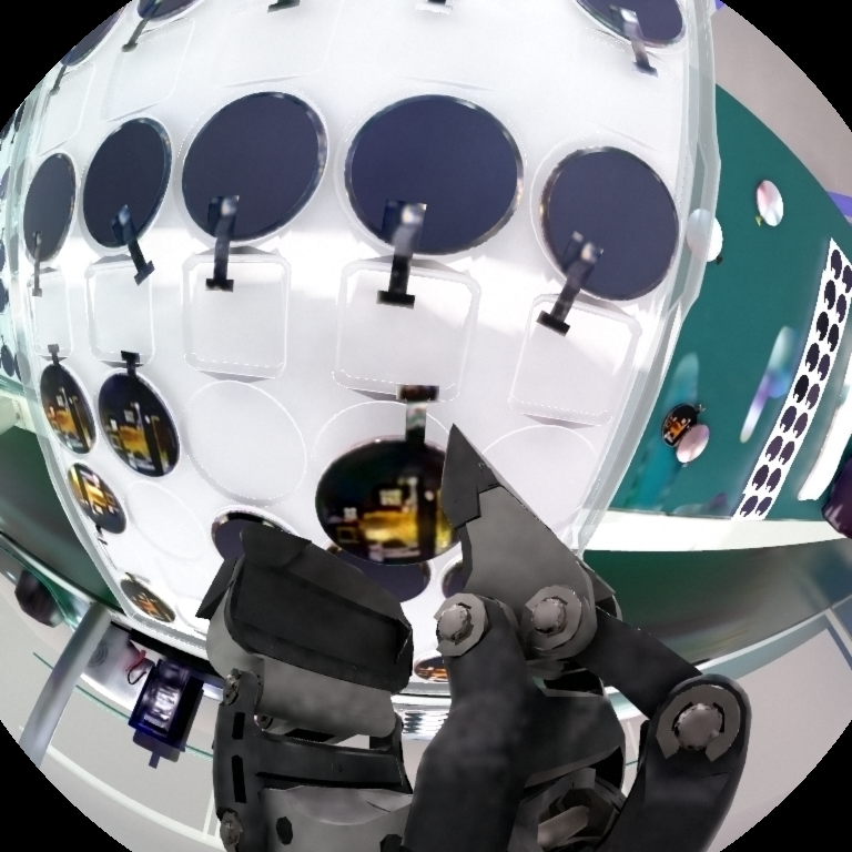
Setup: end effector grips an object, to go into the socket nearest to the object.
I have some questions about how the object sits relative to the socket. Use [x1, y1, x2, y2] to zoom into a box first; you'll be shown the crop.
[260, 350, 550, 640]
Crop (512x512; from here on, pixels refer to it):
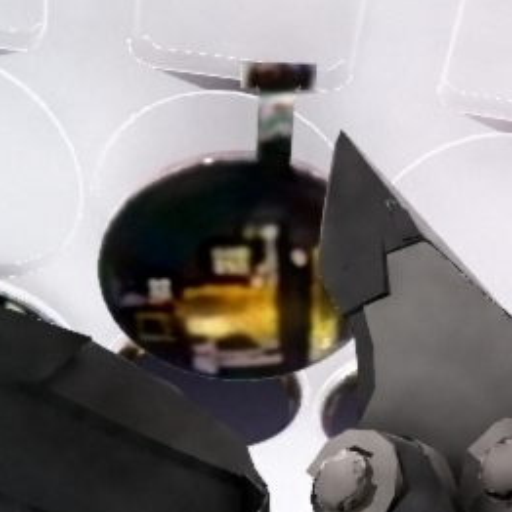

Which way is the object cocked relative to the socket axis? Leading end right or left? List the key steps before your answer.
Leading end at [241, 274]
10 mm back along its center line: [241, 316]
If it were straight, that would be at [236, 316]
The difference has a component of 4.6 px right
At about 6.75 px/mm, that's 4.6 / 6.75 = 0.7 mm
Its back end leans asin(0.7 / 10) = 4° that way, so its leading end points left
Answer: Left

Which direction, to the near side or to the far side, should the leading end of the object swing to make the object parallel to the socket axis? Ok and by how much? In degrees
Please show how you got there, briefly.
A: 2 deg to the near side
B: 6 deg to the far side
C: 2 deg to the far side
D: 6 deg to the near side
Leading end at [241, 274]
10 mm back along its center line: [241, 316]
If it were straight, that would be at [236, 316]
The difference has a component of 1.3 px to the near side
At about 4.79 px/mm, that's 1.3 / 4.79 = 0.3 mm
Its back end leans asin(0.3 / 10) = 2° that way, so its leading end points to the far side
Answer: A

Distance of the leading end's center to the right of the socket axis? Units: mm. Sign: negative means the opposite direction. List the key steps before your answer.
Leading end at [241, 274], socket at [221, 217]
Gap along the axis ≈ 15.8 mm
Pushed straight in, it lands at [246, 218]
Its miss has a component of 25.7 px right
Scale that way ≈ 5.5 px/mm
Offset = 25.7 / 5.5 = 4.7 mm
Answer: 4.7
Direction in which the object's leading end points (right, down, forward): [-0.07, -0.44, 0.89]
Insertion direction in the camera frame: [0.00, -0.46, 0.89]
